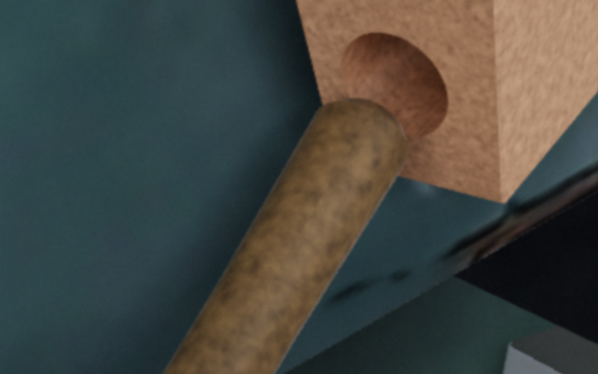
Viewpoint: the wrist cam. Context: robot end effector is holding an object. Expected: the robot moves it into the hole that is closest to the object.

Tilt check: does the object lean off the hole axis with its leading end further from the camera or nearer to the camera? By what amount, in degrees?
Nearer, 3 degrees

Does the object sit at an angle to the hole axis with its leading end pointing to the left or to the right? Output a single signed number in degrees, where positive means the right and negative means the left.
-10

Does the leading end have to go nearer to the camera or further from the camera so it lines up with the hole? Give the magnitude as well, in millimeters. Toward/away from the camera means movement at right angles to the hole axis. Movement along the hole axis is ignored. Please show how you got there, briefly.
Leading end at [368, 124], hole at [392, 87]
Gap along the axis ≈ 4.0 mm
Pushed straight in, it lands at [381, 109]
Its miss has a component of 23.8 px further from the camera
Scale that way ≈ 3.77 px/mm
Offset = 23.8 / 3.77 = 6.3 mm
=> Nearer, 6.3 mm
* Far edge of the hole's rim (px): [366, 117]
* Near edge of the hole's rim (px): [423, 52]
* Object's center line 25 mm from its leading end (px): [301, 236]
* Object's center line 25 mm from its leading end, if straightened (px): [284, 218]
